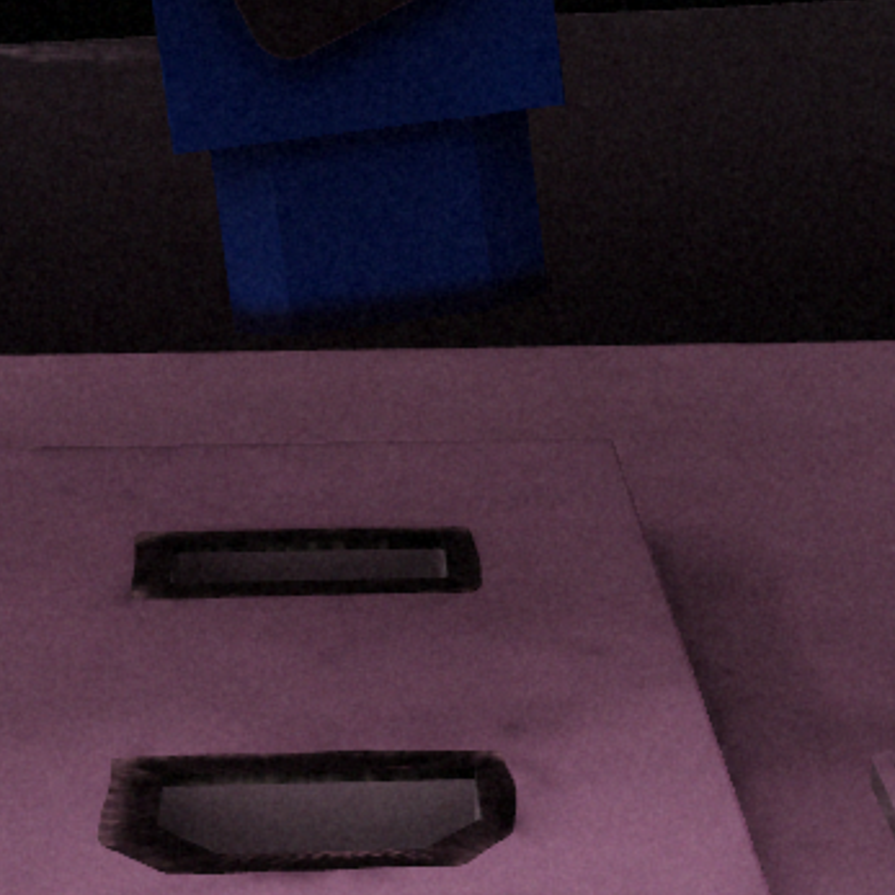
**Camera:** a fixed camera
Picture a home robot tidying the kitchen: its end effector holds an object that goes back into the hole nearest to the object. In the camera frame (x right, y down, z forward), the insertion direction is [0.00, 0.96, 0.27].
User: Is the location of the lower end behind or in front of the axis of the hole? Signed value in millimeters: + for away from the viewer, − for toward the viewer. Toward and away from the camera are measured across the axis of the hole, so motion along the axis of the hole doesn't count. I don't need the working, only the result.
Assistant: 6.2
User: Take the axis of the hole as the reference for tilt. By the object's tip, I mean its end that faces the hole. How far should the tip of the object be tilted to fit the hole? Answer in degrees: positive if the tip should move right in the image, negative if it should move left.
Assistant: -7°
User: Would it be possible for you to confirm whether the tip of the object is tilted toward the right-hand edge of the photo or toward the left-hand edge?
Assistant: It is tilted toward the right-hand edge.
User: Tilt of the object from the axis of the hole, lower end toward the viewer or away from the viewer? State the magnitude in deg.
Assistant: 7° toward
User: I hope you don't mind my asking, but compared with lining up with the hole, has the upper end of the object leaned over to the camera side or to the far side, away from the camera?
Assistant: Far side
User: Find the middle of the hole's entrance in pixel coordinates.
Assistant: (319, 810)
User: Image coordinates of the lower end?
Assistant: (390, 308)
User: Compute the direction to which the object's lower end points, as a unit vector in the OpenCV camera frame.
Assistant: [0.12, 0.98, 0.16]
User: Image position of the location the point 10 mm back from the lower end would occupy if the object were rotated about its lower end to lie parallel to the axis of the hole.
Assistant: (390, 134)
